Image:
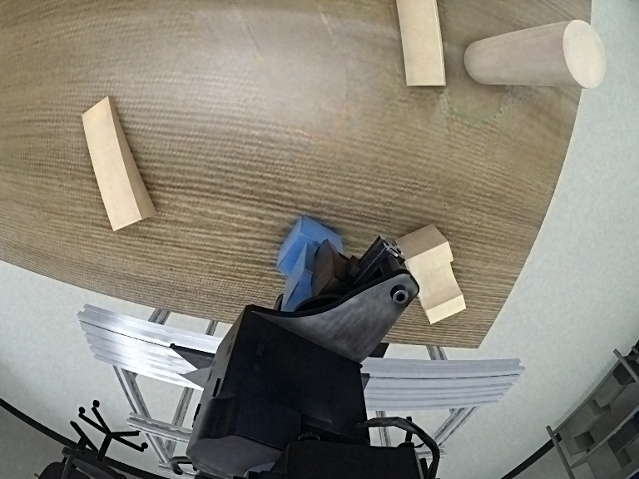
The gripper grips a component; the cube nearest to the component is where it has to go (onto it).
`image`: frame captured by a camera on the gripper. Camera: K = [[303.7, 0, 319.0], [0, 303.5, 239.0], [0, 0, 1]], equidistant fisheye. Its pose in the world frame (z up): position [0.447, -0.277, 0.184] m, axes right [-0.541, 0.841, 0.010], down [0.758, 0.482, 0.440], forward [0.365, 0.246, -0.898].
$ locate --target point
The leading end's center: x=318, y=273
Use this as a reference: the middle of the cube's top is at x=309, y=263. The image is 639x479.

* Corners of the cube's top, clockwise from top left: x=300, y=232, x=345, y=257, x=317, y=291, x=275, y=269
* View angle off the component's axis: 31°
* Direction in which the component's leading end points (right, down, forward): [0.00, -0.42, 0.91]
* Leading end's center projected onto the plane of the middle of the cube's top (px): x=318, y=264

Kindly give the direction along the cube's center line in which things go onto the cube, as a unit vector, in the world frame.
[0.00, 0.00, -1.00]

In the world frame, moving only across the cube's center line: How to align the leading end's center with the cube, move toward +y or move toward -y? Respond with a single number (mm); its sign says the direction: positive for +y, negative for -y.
-4.6

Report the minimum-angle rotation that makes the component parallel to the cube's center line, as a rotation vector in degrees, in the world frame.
[-1, 1, 0]

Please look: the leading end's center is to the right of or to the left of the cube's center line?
Right

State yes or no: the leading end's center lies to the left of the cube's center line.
No

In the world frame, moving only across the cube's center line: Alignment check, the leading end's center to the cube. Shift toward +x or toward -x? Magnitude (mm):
+x, 2.6 mm

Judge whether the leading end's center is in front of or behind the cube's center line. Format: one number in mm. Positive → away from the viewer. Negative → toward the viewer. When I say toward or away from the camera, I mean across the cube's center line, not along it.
0.2

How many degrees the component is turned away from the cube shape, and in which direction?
6° counterclockwise
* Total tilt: 2°
